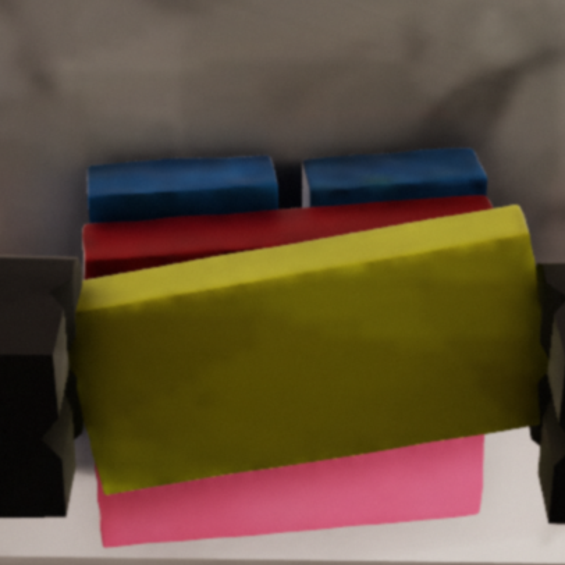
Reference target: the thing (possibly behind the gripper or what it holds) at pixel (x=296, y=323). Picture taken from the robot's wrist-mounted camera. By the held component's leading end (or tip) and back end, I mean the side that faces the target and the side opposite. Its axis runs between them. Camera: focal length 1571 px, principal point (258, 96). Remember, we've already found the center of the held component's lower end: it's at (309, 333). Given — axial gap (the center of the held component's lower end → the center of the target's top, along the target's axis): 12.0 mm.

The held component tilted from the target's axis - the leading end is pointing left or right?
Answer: Right
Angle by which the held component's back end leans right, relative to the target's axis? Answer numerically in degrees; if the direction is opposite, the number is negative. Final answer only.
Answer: -6
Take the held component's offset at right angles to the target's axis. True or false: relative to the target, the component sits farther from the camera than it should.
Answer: False
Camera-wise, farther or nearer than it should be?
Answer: Nearer
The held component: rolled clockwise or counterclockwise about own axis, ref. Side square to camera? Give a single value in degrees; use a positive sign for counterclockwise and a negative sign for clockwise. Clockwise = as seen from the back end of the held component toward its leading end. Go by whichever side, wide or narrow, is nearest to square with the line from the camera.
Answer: 10
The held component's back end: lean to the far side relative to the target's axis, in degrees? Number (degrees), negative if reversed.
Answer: -10
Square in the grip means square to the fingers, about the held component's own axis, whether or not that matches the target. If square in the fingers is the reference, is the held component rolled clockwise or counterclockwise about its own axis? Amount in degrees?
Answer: Counterclockwise, 11°
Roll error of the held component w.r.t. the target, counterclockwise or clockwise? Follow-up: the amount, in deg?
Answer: Counterclockwise, 10°
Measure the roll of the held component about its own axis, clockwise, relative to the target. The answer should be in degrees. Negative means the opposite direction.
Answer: -10
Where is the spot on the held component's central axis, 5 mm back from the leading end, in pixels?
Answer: (309, 359)
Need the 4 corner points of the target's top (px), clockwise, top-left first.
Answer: (80, 259), (507, 227), (497, 382), (93, 416)
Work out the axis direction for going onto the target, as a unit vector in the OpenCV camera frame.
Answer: [-0.11, -0.46, 0.88]
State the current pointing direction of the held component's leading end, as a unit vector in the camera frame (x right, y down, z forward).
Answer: [0.02, -0.33, 0.94]
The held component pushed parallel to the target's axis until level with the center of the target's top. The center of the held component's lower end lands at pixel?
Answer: (292, 263)
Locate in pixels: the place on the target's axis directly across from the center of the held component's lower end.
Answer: (313, 396)
